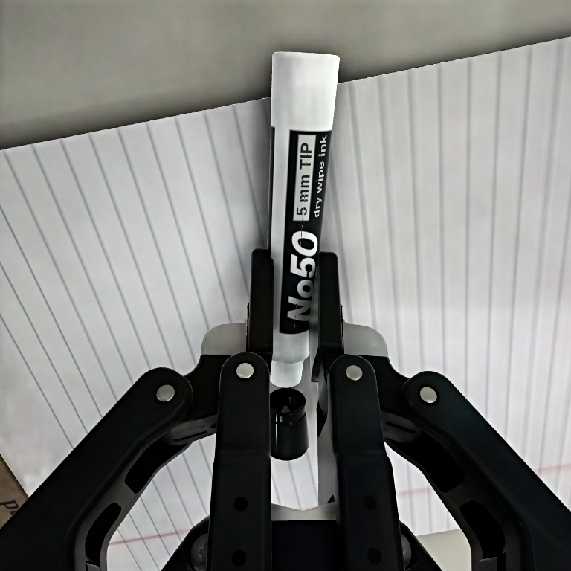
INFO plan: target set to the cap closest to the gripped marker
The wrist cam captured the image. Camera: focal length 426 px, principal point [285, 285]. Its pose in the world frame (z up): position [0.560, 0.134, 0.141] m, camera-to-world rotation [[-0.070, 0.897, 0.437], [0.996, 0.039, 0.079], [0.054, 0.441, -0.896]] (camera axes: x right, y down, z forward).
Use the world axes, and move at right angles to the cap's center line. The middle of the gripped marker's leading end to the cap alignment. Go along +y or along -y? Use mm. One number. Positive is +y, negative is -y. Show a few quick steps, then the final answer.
Move right ≈ 0.0 mm, along [-0.09, 0.99, 0.03]
Move farther from the camera ≈ -0.4 mm, along [0.00, 0.03, -1.00]
y: 0.0 × 0.99 + -0.4 × 0.03 = 0.0 mm
=> 0.0

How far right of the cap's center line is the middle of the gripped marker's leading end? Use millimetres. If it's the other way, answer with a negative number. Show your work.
Leading end at [285, 377], cap at [285, 400]
Gap along the axis ≈ 10.9 mm
Pushed straight in, it lands at [285, 399]
Its miss has a component of 0.1 px right
Scale that way ≈ 2.61 px/mm
Offset = 0.1 / 2.61 = 0.0 mm
=> 0.0

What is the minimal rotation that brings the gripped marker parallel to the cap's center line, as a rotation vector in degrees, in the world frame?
[0, -1, 4]

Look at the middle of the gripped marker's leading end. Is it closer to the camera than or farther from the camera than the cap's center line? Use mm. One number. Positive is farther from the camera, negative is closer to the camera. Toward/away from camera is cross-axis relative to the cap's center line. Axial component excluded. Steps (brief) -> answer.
Leading end at [285, 377], cap at [285, 400]
Gap along the axis ≈ 10.9 mm
Pushed straight in, it lands at [285, 399]
Its miss has a component of 0.7 px farther from the camera
Scale that way ≈ 1.78 px/mm
Offset = 0.7 / 1.78 = 0.4 mm
=> 0.4

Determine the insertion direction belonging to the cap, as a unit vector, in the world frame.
[1.00, 0.09, 0.00]

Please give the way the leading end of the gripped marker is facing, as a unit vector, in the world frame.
[1.00, 0.02, -0.01]

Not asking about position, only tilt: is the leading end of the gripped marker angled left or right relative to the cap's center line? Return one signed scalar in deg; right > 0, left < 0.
-4

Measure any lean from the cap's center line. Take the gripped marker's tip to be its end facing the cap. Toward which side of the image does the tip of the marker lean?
Left

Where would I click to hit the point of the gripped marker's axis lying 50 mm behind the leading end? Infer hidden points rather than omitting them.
[293, 252]

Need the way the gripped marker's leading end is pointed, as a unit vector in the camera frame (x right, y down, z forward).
[-0.05, 0.89, 0.45]
